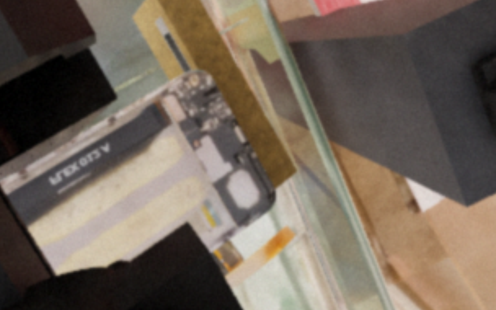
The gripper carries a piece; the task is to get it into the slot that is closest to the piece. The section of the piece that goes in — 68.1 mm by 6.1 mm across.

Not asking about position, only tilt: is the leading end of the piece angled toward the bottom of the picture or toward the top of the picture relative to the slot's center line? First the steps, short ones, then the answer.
Leading end at (241, 132)
50 mm back along its center line: (140, 200)
If it were straight, that would be at (142, 204)
The difference has a component of 4.2 px toward the top of the picture
At about 2.62 px/mm, that's 4.2 / 2.62 = 1.6 mm
Its rear end leans asin(1.6 / 50) = 2° that way, so its leading end points toward the bottom of the picture
=> Down

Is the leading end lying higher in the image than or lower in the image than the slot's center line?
Lower

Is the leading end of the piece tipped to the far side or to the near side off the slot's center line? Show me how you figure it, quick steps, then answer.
If it were straight, the piece would be seen about 70° from end-on
It's seen about 74° from end-on
Its rear end leans 74 - 70 = 4° to the far side, so its leading end points to the near side
=> Near side
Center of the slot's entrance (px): (200, 92)
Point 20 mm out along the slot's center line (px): (169, 112)
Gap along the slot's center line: 7.6 mm
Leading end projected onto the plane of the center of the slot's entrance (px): (255, 122)
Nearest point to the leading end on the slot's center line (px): (188, 99)
